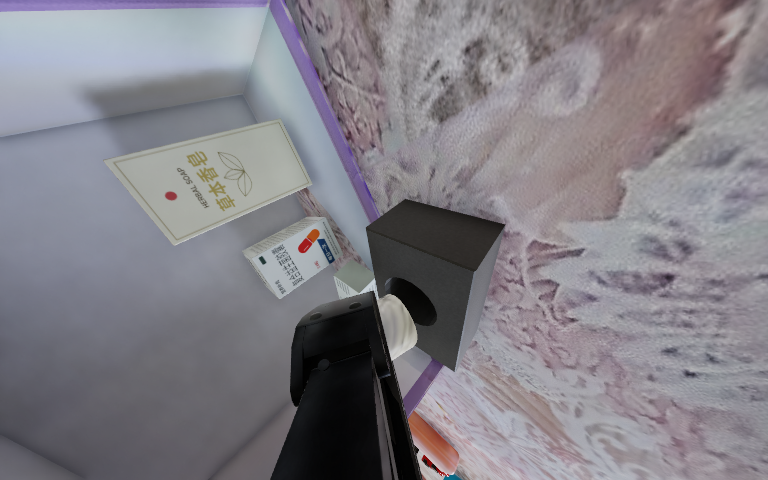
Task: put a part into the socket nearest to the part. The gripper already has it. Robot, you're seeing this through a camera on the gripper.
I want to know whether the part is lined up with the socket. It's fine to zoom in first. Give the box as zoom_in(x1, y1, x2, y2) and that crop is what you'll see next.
zoom_in(350, 240, 470, 360)
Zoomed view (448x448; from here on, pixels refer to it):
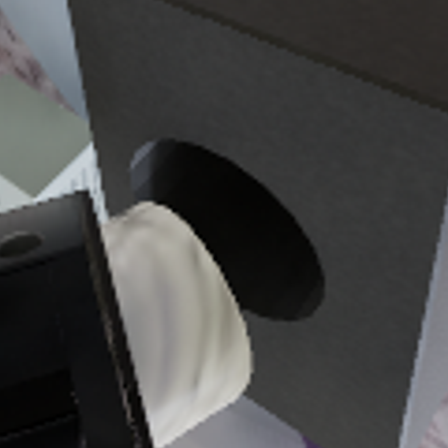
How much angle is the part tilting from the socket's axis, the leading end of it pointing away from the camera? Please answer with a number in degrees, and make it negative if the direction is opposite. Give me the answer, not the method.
-6
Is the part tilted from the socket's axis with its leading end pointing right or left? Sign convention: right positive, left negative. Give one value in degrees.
20
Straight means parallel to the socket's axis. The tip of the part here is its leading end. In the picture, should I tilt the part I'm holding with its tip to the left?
Yes
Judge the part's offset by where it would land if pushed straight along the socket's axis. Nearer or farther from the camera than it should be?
farther
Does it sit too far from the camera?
Yes.
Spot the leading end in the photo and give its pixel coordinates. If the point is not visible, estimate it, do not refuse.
(197, 289)
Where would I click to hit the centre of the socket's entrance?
(220, 232)
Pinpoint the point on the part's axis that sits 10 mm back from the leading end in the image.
(140, 322)
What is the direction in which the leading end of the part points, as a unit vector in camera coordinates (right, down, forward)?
[0.86, -0.34, 0.38]
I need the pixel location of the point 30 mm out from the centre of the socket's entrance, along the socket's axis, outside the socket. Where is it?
(93, 387)
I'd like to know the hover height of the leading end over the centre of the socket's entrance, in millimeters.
8.6 mm
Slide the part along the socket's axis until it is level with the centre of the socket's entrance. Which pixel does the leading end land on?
(229, 249)
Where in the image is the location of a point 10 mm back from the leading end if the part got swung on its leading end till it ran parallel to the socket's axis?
(157, 341)
